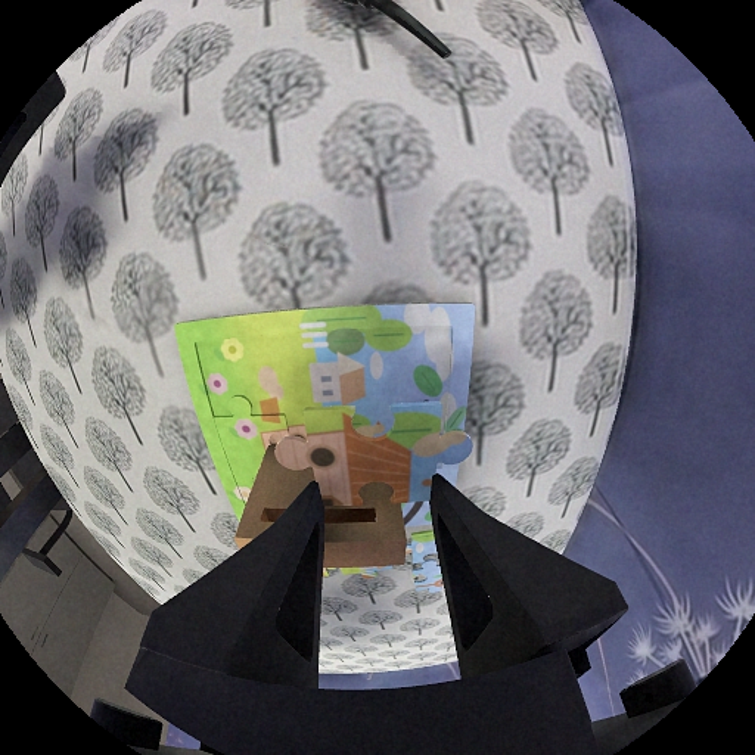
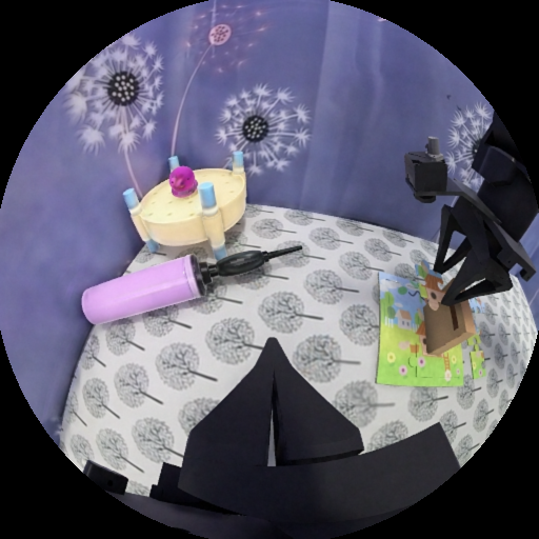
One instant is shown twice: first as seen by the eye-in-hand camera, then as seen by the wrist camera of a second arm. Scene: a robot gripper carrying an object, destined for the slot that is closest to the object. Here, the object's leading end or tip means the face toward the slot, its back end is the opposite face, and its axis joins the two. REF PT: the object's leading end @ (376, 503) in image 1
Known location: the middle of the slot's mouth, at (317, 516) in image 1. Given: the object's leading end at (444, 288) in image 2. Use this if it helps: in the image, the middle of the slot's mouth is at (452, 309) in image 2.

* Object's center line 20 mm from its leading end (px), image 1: (375, 463)
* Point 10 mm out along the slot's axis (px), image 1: (313, 499)
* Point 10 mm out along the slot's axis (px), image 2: (447, 307)
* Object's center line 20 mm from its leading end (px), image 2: (432, 283)
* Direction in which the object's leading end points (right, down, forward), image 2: [0.95, 0.26, -0.18]
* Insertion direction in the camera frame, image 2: [0.95, 0.25, -0.19]
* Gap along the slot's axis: 10.4 mm
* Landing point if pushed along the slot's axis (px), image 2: (450, 290)
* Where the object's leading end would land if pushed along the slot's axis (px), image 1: (377, 520)

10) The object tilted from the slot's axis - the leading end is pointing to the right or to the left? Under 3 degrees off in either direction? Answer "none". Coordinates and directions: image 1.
none

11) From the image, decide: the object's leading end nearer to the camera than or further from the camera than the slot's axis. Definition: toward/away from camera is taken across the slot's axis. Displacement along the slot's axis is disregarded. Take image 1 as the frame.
Nearer

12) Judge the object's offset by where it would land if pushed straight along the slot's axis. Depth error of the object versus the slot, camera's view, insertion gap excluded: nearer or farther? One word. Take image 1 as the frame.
nearer

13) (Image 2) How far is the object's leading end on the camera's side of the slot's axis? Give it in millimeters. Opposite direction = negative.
-14.5

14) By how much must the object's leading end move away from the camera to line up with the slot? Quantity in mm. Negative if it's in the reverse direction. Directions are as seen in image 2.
-14.5
